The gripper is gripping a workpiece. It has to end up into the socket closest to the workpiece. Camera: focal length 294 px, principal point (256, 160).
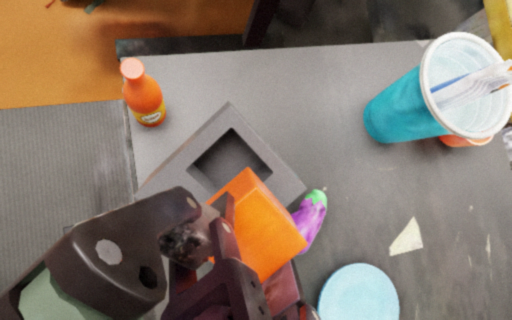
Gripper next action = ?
Swing the workpiece's tail end 2.8° to the far side, pivoting on its leading end. Turn it 2.2° counterclockwise, as seen from its tail end. Move the workpiece 0.0060 m left and 0.0223 m to the near side. Then guide it straight in.
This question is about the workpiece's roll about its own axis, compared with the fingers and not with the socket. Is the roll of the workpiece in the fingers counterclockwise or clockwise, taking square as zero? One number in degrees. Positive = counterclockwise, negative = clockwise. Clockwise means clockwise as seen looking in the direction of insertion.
-0.9
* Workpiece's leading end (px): (244, 211)
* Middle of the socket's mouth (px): (230, 171)
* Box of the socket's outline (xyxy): [184, 126, 274, 212]
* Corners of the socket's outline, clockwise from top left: (184, 169), (231, 126), (274, 172), (229, 212)
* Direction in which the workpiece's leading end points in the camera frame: [-0.12, -0.22, 0.97]
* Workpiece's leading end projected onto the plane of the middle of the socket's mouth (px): (242, 197)
